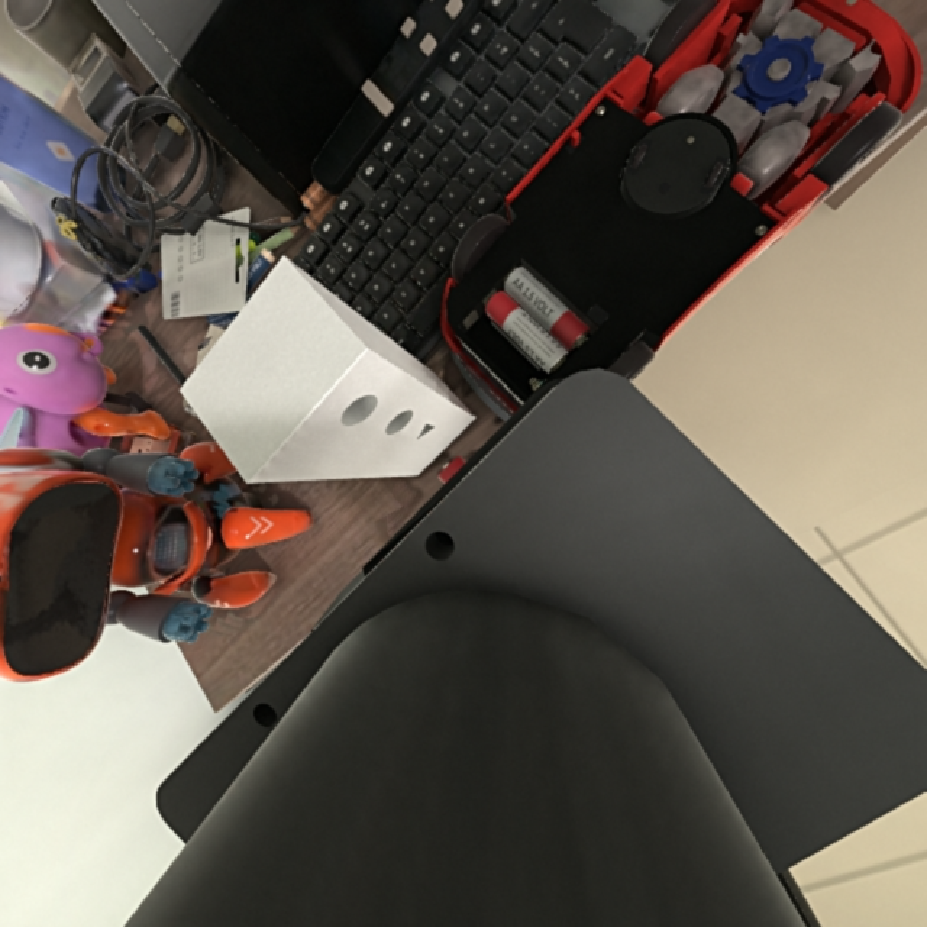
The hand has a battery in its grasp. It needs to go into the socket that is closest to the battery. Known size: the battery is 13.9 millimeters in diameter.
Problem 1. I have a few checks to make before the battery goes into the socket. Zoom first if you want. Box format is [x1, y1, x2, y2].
[380, 370, 530, 520]
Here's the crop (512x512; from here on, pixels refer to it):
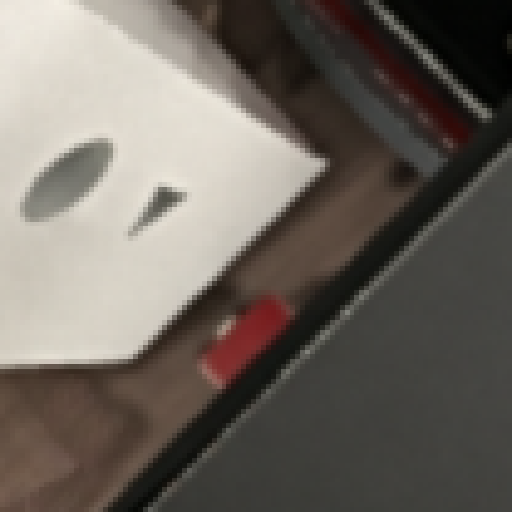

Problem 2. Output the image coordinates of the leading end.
(228, 322)

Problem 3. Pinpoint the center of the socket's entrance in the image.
(68, 181)

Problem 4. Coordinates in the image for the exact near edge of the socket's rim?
(51, 163)

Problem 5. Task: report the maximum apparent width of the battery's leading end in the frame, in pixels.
98 px

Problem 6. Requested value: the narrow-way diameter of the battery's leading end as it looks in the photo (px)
10 px

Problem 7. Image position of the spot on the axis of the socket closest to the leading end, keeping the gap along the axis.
(204, 336)

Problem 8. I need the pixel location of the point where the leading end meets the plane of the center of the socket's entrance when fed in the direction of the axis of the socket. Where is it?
(95, 171)

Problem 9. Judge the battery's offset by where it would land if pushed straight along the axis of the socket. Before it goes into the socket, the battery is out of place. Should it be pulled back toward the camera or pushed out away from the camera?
Pulled back

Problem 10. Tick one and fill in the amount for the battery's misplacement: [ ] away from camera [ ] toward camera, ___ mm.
Away from camera, 3.5 mm

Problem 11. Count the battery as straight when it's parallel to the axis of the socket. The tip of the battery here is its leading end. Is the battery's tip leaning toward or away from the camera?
It's leaning toward the camera.
